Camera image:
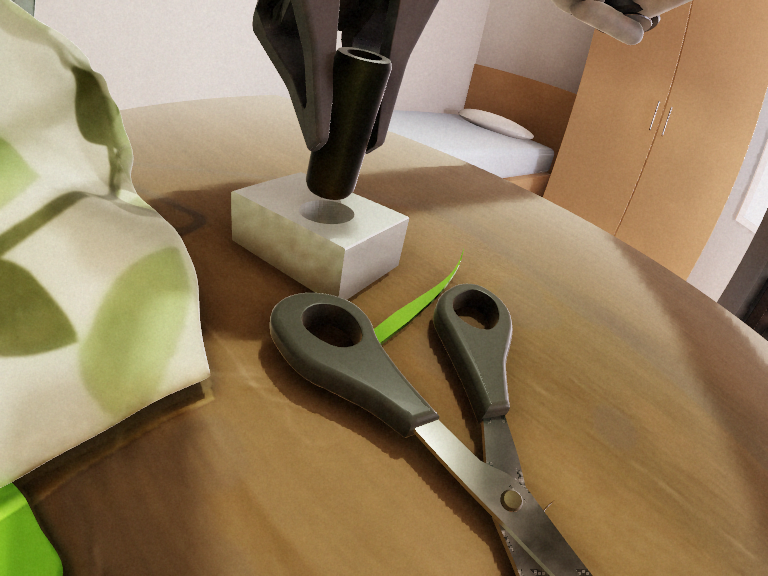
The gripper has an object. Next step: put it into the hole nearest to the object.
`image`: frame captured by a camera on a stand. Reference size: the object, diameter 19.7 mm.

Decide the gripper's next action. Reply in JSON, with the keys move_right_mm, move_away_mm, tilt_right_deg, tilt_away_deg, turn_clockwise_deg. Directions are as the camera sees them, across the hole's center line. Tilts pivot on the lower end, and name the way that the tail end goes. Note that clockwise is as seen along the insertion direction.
{"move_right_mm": 0.1, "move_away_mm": -9.7, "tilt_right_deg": -5, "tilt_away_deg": 12, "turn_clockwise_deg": 0}
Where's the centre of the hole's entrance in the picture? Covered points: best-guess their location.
(326, 211)
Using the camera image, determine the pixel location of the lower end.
(329, 186)
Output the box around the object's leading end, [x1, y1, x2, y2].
[305, 173, 353, 200]
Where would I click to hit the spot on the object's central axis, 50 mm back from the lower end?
(361, 66)
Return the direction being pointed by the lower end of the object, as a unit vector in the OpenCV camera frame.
[-0.28, 0.65, 0.70]
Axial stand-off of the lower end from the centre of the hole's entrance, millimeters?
7 mm
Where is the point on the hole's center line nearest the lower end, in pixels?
(328, 195)
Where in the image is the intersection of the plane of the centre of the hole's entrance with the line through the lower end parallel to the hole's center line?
(327, 201)
